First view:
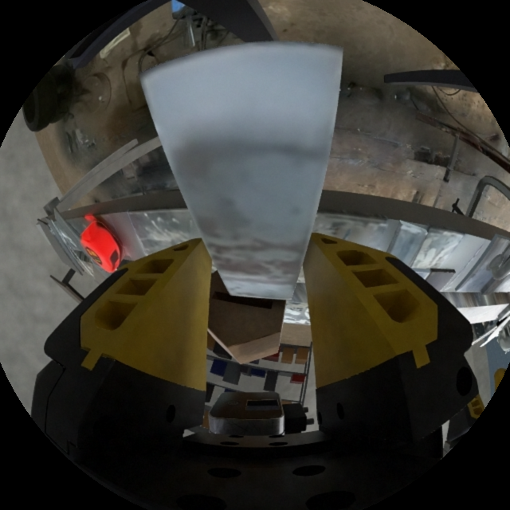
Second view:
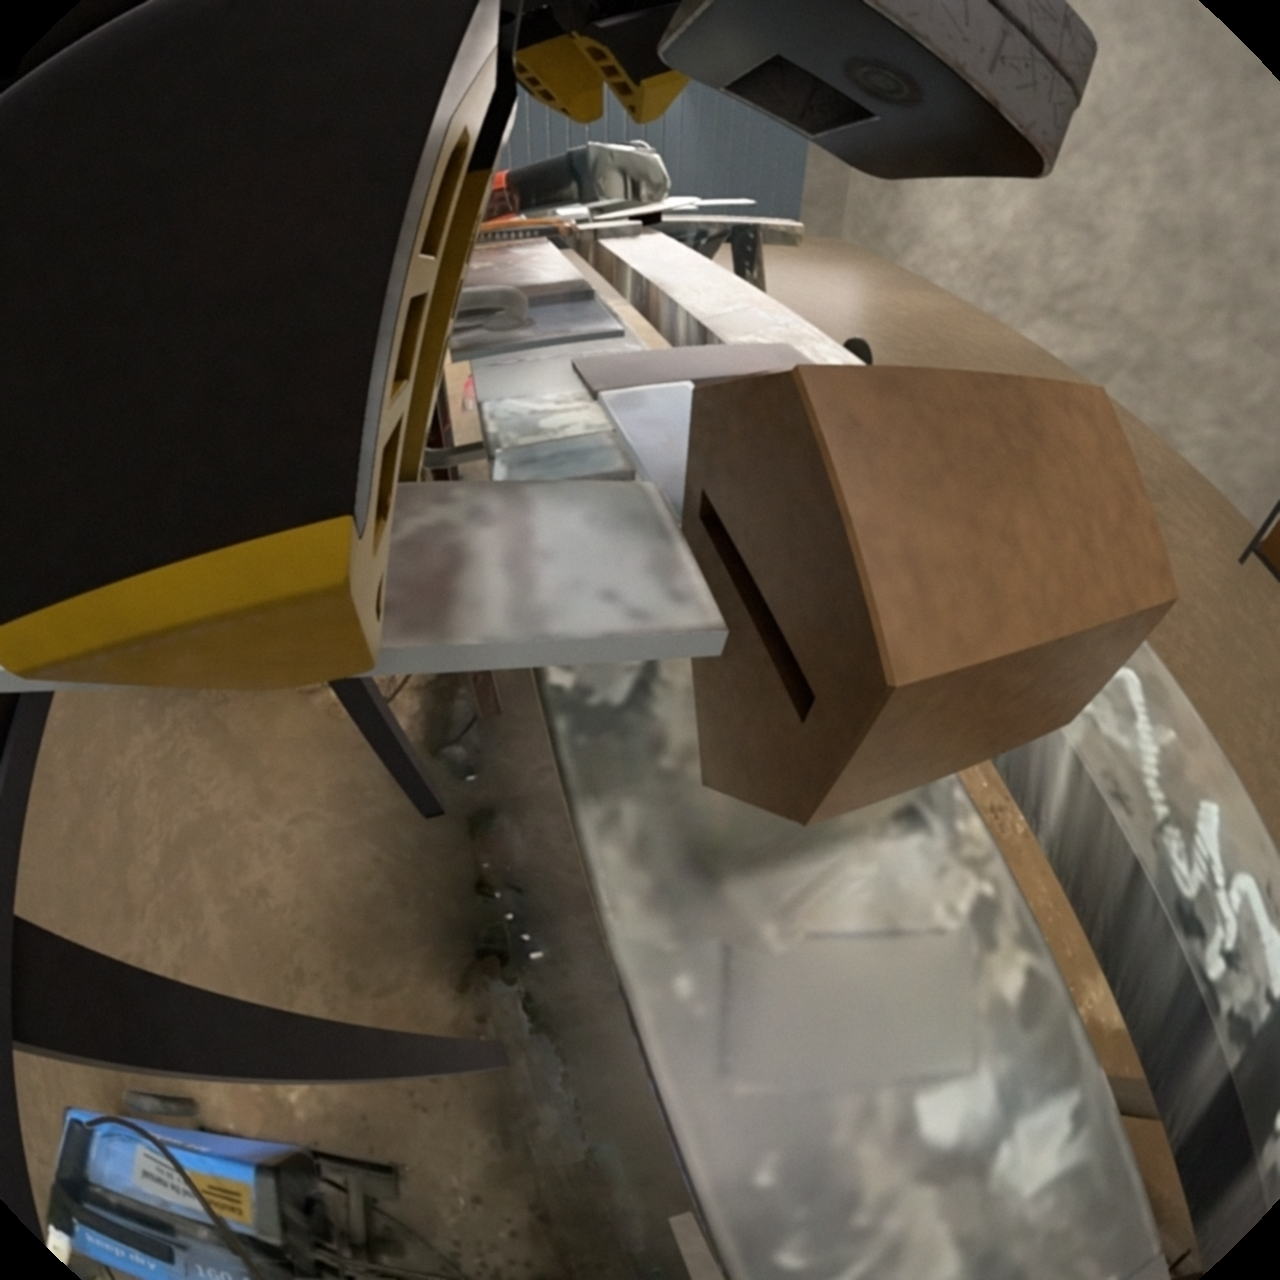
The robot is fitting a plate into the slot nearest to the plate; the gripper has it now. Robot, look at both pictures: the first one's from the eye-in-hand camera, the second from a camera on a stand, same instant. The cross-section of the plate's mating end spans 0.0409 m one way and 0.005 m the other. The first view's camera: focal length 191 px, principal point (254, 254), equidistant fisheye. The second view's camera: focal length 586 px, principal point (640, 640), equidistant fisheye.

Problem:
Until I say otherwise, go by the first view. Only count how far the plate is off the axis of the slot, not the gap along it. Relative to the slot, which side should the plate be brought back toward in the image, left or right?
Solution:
Left
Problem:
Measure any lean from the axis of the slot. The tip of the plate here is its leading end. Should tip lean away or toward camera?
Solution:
toward
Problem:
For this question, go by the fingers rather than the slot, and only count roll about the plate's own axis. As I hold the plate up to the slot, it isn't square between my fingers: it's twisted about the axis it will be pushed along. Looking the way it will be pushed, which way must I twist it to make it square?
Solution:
Counterclockwise
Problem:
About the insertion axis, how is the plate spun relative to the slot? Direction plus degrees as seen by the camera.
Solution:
CCW 6°
